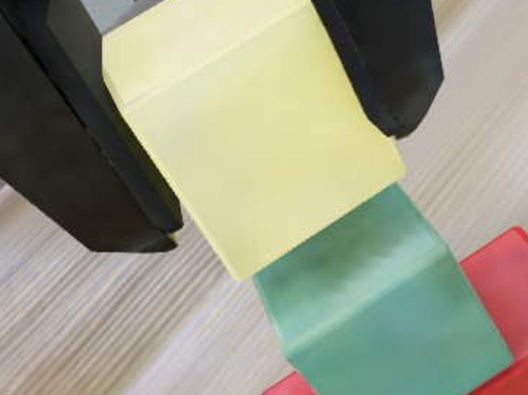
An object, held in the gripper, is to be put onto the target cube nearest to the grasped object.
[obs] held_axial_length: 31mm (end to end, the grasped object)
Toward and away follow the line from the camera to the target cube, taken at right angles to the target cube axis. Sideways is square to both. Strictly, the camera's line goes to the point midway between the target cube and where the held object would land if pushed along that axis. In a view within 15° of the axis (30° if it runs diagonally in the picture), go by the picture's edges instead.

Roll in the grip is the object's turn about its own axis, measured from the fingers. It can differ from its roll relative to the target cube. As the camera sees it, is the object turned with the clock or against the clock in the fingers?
against
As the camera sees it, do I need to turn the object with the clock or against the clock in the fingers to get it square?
with
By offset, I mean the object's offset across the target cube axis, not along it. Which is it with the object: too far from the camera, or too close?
Too far from the camera, 3.4 mm.
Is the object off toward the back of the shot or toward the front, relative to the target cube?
Toward the back
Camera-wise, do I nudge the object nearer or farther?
nearer
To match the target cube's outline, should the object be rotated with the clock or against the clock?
with
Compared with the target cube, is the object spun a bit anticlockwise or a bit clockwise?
anticlockwise
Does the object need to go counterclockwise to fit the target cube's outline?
No
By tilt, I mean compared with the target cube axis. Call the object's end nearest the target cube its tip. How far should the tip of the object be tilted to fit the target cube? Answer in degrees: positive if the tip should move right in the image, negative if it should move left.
+5°
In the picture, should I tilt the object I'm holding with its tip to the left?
No
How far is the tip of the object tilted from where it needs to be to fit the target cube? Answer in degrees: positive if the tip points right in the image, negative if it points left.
-5°
